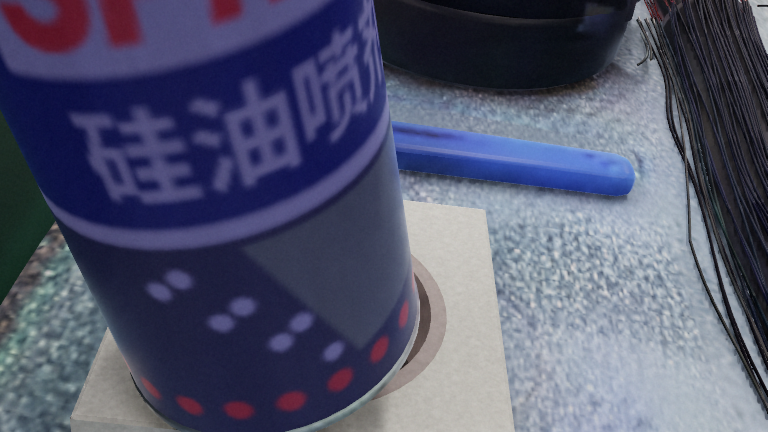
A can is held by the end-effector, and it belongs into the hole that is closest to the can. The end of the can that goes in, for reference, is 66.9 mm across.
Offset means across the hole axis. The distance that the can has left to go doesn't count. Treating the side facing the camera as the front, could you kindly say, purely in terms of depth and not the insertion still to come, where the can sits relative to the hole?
In front of it
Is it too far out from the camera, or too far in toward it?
Too far in toward the camera, 25 mm.
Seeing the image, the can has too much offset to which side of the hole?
The left
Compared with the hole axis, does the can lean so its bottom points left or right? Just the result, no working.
Right
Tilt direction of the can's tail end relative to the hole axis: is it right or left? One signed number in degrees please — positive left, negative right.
15
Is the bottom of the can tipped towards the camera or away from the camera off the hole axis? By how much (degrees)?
5° away
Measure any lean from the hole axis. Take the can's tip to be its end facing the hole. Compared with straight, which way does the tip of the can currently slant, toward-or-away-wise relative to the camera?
Away from the camera
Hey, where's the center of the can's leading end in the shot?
(275,322)
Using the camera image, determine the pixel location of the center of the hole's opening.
(303,299)
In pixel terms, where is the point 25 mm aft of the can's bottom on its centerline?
(251,242)
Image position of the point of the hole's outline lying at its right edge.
(430,309)
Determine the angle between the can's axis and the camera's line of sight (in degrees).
45
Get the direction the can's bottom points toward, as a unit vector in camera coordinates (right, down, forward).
[0.13, 0.75, 0.65]
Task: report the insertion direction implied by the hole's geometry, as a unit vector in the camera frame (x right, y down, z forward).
[-0.13, 0.81, 0.57]
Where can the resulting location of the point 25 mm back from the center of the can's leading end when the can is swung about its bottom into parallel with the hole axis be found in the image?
(282,235)
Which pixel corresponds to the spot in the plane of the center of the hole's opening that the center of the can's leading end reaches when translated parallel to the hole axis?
(272,364)
